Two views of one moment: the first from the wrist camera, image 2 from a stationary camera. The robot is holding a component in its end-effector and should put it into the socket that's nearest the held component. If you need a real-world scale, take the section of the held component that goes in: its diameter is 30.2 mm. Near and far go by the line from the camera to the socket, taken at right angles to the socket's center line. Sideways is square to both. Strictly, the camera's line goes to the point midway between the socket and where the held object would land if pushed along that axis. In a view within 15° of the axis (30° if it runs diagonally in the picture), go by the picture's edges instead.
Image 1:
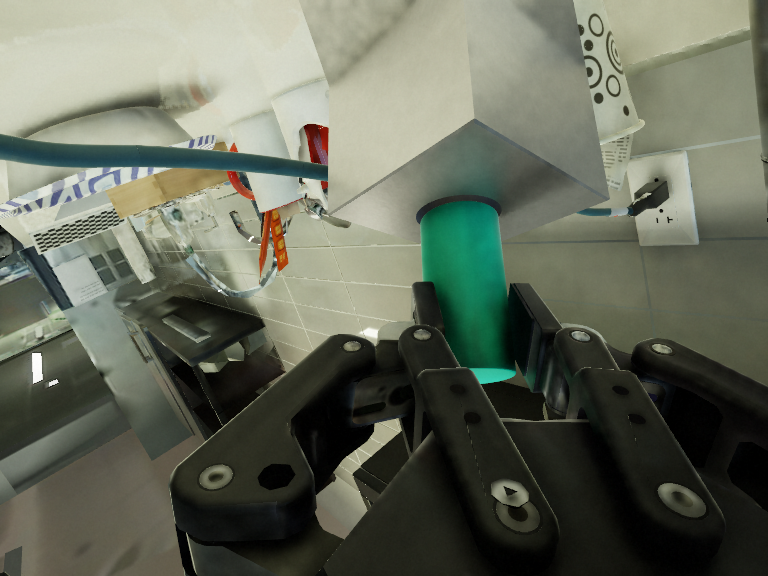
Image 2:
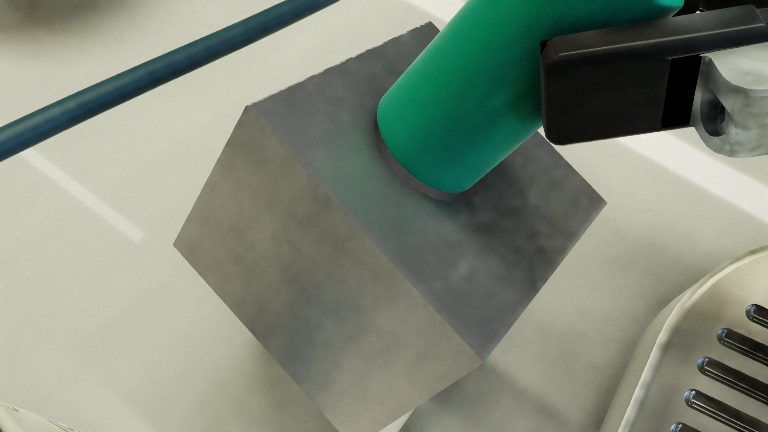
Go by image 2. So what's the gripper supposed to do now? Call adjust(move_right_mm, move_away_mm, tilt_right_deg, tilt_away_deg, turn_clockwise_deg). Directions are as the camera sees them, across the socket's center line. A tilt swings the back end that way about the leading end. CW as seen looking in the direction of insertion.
adjust(1.7, 1.5, -4, -2, 0)
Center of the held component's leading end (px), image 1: (458, 220)
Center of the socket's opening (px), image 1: (458, 215)
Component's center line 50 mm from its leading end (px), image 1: (469, 345)
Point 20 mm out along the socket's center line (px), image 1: (461, 263)
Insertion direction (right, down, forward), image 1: [-0.02, -0.96, 0.29]
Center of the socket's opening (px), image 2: (433, 145)
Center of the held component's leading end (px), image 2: (427, 140)
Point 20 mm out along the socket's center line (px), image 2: (480, 91)
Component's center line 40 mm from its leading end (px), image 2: (544, 25)
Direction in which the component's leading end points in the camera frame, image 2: [-0.55, 0.51, 0.67]
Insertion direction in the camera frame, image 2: [-0.48, 0.53, 0.70]
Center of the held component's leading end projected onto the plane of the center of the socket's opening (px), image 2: (425, 144)
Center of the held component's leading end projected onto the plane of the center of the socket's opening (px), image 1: (458, 217)
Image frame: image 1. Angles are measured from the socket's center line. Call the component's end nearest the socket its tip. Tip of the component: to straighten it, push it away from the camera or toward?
Toward
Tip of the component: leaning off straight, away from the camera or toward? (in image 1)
Away
